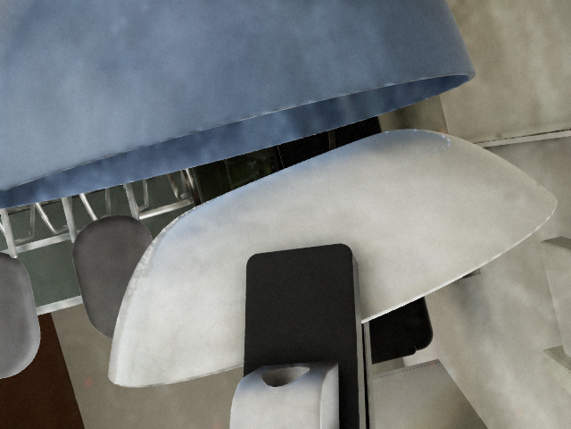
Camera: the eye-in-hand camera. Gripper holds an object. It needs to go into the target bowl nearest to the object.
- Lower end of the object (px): (283, 172)
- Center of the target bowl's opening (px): (226, 146)
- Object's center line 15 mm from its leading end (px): (302, 218)
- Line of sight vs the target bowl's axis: 87°
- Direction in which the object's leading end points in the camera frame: [-0.37, -0.93, -0.04]
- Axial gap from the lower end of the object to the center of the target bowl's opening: 13.4 mm
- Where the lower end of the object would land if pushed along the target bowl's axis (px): (272, 128)
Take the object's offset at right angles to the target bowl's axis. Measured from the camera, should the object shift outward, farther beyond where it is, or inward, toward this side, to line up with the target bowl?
Outward
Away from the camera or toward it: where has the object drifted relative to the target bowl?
Toward it
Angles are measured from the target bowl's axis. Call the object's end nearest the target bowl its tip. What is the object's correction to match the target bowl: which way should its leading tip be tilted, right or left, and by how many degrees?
Right, 7 degrees
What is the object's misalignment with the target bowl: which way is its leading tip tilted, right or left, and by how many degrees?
Left, 7 degrees
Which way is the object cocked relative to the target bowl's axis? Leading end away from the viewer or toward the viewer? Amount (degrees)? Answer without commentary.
2° away
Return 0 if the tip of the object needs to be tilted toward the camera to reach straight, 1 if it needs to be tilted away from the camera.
0
